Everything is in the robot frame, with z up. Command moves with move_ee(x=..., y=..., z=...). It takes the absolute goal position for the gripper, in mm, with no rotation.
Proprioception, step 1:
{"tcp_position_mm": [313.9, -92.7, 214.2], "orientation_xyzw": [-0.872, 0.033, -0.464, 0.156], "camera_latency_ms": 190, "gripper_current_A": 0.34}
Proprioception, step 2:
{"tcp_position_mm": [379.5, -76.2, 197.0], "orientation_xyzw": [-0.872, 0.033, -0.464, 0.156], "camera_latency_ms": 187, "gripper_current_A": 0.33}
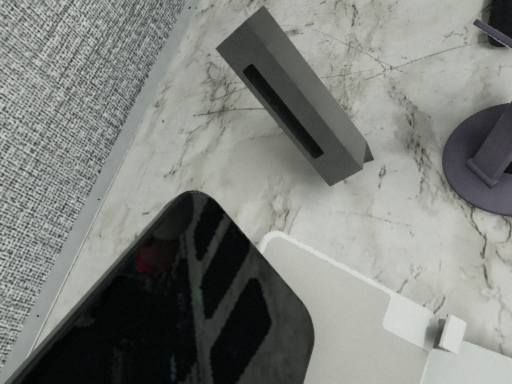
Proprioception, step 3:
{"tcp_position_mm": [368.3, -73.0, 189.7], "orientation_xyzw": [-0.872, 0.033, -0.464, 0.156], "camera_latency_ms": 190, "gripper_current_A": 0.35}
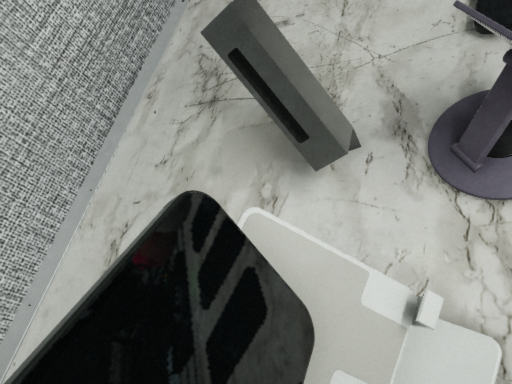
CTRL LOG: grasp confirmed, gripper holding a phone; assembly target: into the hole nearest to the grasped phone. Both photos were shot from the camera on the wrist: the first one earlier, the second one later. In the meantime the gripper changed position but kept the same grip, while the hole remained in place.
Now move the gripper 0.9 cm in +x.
move_ee(x=377.3, y=-73.0, z=189.7)
